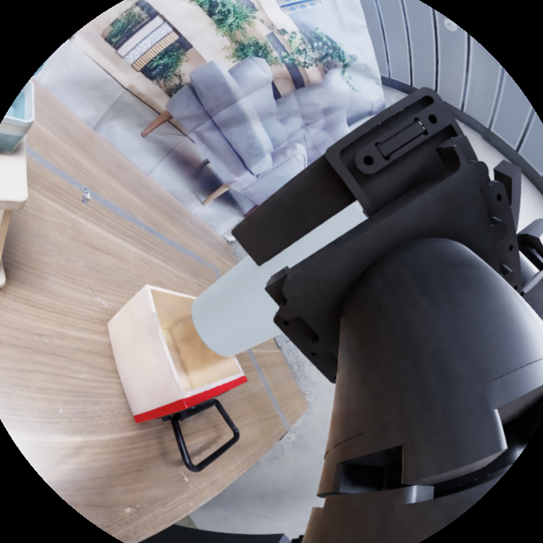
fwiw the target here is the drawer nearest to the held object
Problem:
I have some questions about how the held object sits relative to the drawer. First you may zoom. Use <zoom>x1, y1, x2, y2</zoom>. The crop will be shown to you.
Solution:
<zoom>70, 220, 290, 440</zoom>
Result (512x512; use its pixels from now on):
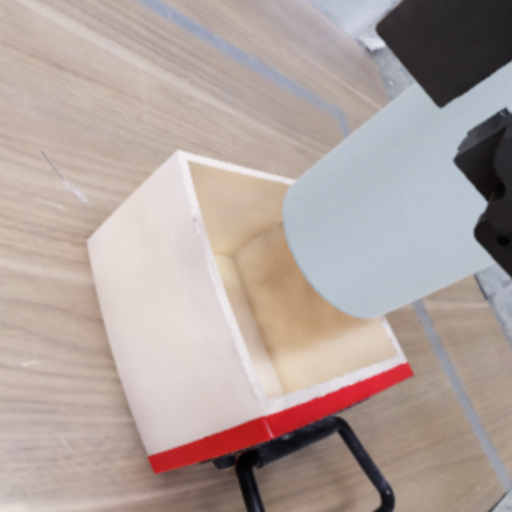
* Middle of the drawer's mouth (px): [299, 272]
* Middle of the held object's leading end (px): [339, 247]
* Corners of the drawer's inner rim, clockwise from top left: [186, 158], [323, 191], [398, 355], [267, 401]
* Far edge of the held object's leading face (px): [371, 227]
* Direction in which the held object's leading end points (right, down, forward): [-0.81, 0.54, 0.21]
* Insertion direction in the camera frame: [-0.83, 0.54, 0.15]
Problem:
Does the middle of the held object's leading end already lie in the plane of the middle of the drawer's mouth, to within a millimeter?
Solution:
No
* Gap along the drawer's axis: 2.31 cm
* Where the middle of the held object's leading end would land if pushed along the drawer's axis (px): [304, 268]
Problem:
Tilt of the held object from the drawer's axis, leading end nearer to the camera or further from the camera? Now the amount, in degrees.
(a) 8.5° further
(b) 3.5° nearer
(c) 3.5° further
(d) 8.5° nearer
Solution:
c
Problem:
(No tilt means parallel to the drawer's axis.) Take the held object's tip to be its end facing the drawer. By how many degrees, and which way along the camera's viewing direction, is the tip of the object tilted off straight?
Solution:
3.5° away from the camera
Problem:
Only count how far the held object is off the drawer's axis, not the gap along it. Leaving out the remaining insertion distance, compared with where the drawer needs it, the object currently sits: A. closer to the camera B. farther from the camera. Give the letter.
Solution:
B
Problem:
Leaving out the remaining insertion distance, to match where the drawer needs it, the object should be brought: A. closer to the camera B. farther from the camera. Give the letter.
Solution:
A
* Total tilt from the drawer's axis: 3.5°
